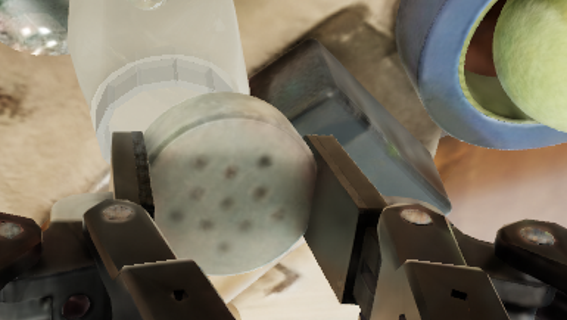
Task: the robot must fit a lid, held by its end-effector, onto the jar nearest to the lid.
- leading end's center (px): (215, 170)
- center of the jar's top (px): (168, 136)
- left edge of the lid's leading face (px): (130, 184)
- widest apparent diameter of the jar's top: 144 px
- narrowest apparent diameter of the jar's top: 104 px
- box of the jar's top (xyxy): [96, 80, 239, 185]
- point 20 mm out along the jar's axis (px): (173, 197)
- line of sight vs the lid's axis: 27 deg
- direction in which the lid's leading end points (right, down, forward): [-0.06, -0.40, 0.92]
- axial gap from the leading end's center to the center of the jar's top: 9.8 mm
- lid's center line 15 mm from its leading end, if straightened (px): (223, 218)
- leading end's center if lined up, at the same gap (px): (171, 165)
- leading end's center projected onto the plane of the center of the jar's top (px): (211, 141)
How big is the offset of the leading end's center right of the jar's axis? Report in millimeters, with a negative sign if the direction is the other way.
+10.3
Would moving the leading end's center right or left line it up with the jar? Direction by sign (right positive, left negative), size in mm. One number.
-10.3
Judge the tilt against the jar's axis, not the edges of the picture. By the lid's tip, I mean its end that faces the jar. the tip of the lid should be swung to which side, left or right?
right
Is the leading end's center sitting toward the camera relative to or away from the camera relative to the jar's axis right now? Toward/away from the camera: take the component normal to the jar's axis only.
away
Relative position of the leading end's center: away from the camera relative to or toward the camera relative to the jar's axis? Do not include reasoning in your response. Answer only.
away
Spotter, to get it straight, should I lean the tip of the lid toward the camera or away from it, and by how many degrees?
Toward the camera, 21°
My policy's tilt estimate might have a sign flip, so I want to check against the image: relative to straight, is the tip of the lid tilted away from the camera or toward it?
The tip is tilted away from the camera.
